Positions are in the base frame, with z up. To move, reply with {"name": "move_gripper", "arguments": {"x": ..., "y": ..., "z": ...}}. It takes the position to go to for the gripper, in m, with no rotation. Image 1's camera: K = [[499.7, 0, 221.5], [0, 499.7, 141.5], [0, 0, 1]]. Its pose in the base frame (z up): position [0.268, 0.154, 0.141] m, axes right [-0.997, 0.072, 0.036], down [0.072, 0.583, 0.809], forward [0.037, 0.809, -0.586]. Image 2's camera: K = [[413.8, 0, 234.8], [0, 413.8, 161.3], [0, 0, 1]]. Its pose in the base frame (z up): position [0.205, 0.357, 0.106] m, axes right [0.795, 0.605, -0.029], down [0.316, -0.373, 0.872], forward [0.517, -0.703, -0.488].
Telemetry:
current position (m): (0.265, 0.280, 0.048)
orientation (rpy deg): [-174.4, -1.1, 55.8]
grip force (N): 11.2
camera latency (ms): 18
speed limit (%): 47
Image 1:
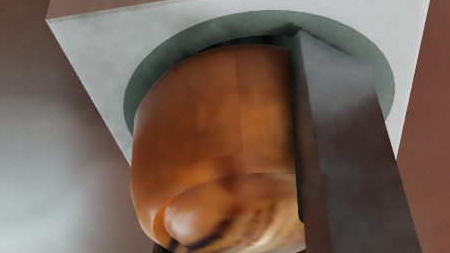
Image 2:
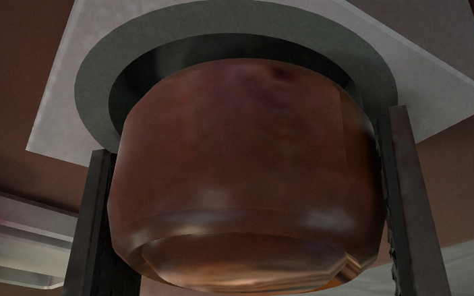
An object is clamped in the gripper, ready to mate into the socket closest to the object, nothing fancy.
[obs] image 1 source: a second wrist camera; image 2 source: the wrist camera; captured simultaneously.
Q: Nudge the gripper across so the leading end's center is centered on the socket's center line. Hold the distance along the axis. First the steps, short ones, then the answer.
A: Now at (0.265, 0.280, 0.048)
Move by (-0.005, 0.001, 0.000)
x: 0.265 - 0.005 = 0.260
y: 0.280 + 0.001 = 0.281
z: 0.048 + 0.000 = 0.048
Answer: {"name": "move_gripper", "arguments": {"x": 0.260, "y": 0.281, "z": 0.048}}

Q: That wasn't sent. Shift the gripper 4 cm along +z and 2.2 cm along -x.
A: {"name": "move_gripper", "arguments": {"x": 0.243, "y": 0.280, "z": 0.088}}
